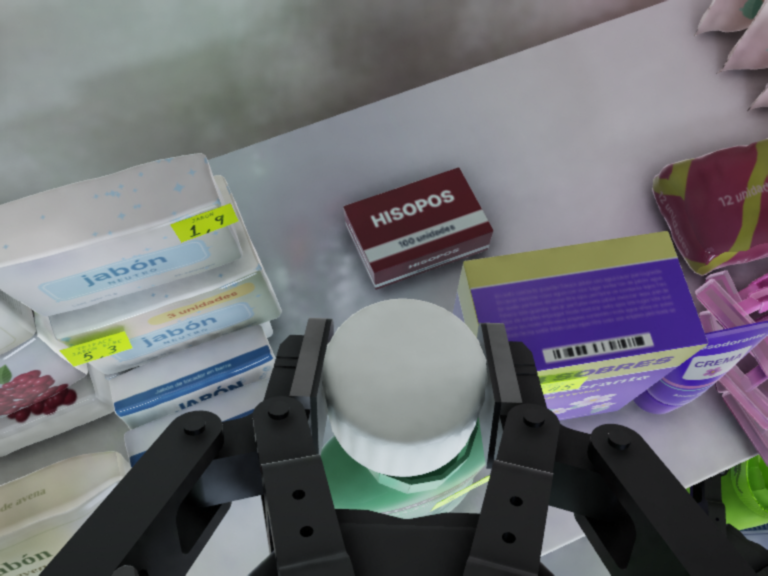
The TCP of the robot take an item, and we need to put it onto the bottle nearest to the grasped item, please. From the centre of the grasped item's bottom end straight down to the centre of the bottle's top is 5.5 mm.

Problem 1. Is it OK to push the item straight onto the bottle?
No. Swing the item's upper end 4.7° toward the bottom of the picture, pivoting on its bottom. Shift the item 0.0043 m to the right and 0.0033 m toward the bottom of the picture. Then push it straight on.
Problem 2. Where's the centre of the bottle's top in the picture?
(415, 421)
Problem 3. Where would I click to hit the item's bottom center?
(401, 406)
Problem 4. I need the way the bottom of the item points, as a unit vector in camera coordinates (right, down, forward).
[-0.01, 0.43, 0.90]
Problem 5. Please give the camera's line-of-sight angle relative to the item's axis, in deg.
16.4°
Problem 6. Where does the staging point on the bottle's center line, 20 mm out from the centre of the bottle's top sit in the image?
(419, 407)
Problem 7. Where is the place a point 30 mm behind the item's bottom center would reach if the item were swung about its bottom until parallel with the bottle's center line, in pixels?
(405, 382)
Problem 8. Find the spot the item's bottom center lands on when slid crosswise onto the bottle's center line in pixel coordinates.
(416, 417)
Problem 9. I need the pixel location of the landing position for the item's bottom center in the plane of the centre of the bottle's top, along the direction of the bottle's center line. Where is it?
(401, 410)
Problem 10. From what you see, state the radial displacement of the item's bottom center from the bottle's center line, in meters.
0.0055 m
